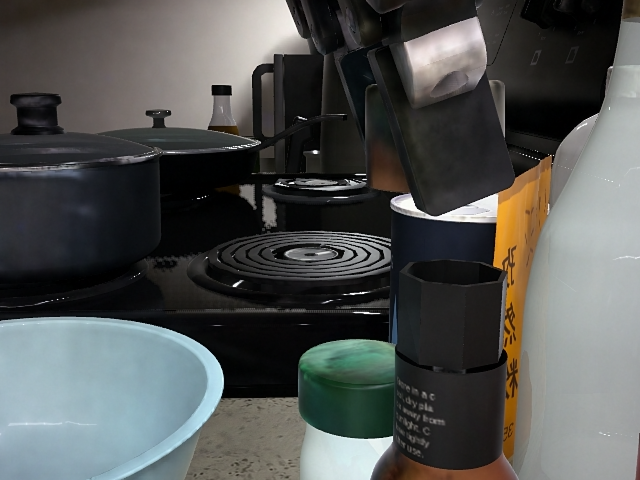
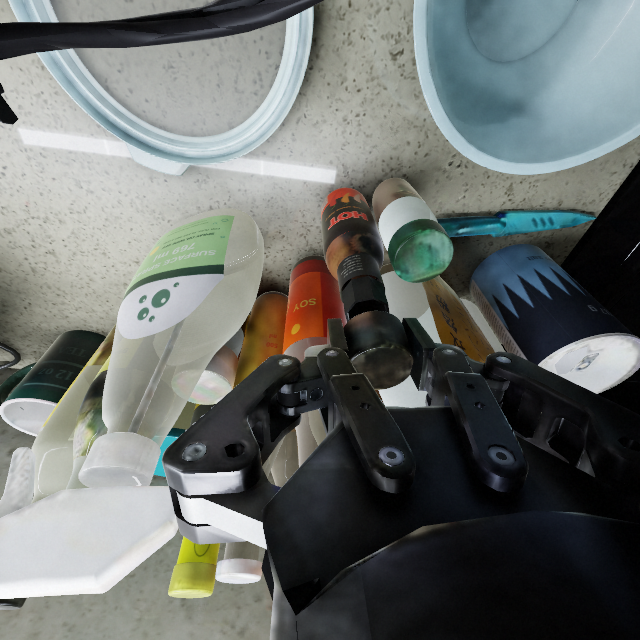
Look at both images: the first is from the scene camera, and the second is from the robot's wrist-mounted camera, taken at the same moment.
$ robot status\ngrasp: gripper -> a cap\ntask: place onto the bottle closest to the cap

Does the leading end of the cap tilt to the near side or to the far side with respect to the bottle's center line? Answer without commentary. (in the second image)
Far side

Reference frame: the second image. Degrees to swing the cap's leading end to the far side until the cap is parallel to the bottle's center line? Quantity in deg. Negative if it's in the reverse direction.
-1.6

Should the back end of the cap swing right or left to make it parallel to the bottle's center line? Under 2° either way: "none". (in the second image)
none

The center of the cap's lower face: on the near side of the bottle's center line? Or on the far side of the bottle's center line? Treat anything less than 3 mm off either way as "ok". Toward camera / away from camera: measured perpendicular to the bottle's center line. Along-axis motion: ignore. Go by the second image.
Near side

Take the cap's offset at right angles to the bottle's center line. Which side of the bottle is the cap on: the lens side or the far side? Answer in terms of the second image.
the lens side
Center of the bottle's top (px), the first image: (453, 271)
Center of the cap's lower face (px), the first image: (433, 184)
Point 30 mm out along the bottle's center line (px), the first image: (458, 156)
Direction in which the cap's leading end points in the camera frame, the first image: [0.02, 0.97, 0.23]
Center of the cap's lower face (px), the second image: (372, 334)
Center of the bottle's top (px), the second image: (367, 315)
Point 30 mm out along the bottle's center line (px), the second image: (375, 352)
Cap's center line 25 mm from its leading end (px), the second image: (379, 370)
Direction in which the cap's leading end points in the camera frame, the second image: [-0.02, -0.65, 0.76]
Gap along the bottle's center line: 23 mm
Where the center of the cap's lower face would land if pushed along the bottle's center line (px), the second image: (366, 306)
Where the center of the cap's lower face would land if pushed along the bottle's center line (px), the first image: (430, 274)

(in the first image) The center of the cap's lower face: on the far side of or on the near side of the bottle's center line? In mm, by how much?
Near side, 4 mm

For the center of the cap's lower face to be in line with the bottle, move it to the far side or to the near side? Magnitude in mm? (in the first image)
Far side, 4 mm

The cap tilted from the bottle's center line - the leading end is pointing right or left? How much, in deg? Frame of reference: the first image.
Right, 1.3°

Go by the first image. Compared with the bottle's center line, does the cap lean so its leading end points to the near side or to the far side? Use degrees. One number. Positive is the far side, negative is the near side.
1.0
